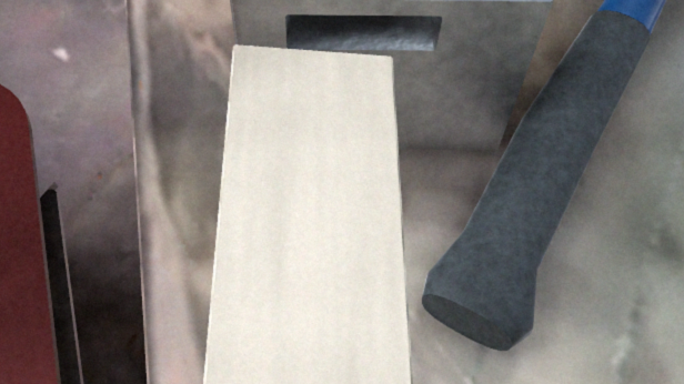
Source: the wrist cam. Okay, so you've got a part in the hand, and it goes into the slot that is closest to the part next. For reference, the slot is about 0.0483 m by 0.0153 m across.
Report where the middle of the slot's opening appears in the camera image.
(362, 33)

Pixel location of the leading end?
(312, 63)

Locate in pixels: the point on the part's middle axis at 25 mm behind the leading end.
(311, 133)

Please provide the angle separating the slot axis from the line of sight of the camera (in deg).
46

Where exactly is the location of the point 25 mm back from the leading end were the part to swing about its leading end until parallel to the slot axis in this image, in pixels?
(311, 133)

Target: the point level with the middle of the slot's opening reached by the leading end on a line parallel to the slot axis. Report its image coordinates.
(312, 9)

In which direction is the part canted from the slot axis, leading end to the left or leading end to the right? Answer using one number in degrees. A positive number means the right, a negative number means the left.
0

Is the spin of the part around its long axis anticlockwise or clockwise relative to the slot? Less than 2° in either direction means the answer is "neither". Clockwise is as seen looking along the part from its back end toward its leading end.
clockwise

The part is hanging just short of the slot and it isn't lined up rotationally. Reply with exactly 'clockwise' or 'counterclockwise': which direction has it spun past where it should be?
clockwise

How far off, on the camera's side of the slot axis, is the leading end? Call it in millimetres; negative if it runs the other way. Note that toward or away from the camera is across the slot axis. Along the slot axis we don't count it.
10

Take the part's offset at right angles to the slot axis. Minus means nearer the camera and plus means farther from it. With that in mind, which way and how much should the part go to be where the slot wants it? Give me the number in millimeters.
+10 mm

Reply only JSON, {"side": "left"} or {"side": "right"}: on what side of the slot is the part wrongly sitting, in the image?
{"side": "left"}

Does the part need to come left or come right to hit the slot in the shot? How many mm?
Right, 15 mm
